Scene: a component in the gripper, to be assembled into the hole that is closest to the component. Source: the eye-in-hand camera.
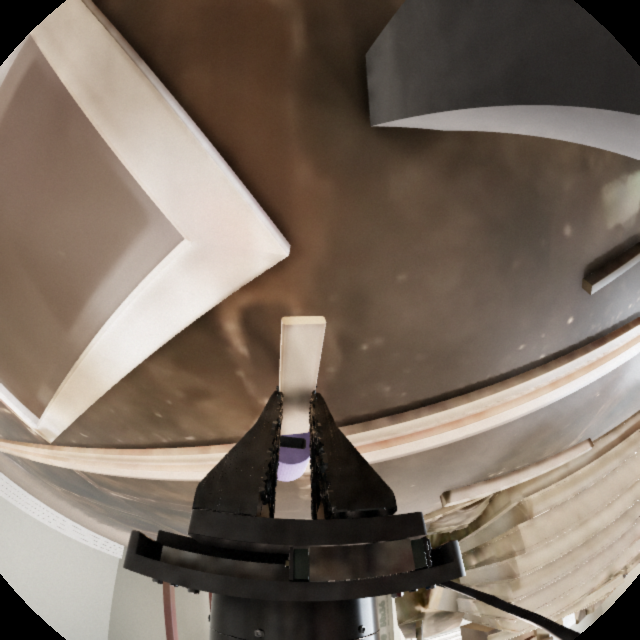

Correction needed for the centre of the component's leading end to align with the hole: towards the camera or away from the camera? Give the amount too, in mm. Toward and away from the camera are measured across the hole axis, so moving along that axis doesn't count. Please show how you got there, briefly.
Leading end at [293, 430], hole at [289, 442]
Gap along the axis ≈ 20.5 mm
Pushed straight in, it lands at [289, 445]
Its miss has a component of 3.5 px towards the camera
Scale that way ≈ 1.27 px/mm
Offset = 3.5 / 1.27 = 2.8 mm
Answer: away, 2.8 mm

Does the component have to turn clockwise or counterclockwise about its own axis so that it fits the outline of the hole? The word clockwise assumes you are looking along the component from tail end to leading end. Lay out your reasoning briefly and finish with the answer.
Across its leading end, its midline runs from [278, 431] to [308, 428]
Matched to the hole, that would run from [278, 429] to [308, 431]
So it's rolled about 11° counterclockwise
Answer: clockwise

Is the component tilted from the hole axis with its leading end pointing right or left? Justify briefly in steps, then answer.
Leading end at [293, 430]
50 mm back along its center line: [298, 373]
If it were straight, that would be at [307, 375]
The difference has a component of 9.3 px left
At about 2.1 px/mm, that's 9.3 / 2.1 = 4.4 mm
Its tail end leans asin(4.4 / 50) = 5° that way, so its leading end points right
Answer: right

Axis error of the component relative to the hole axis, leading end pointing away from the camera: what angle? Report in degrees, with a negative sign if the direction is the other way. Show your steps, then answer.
Leading end at [293, 430]
50 mm back along its center line: [298, 373]
If it were straight, that would be at [307, 375]
The difference has a component of 0.5 px away from the camera
At about 1.5 px/mm, that's 0.5 / 1.5 = 0.3 mm
Its tail end leans asin(0.3 / 50) = 0° that way
Answer: 0

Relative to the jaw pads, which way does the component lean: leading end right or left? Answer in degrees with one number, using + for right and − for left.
-1

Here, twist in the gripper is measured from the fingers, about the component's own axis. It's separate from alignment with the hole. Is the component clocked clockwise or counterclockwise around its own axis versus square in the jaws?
counterclockwise
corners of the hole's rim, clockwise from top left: [274, 435], [304, 438], [304, 448], [273, 445]
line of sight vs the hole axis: 30 degrees
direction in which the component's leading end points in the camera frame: [-0.12, 0.82, 0.56]
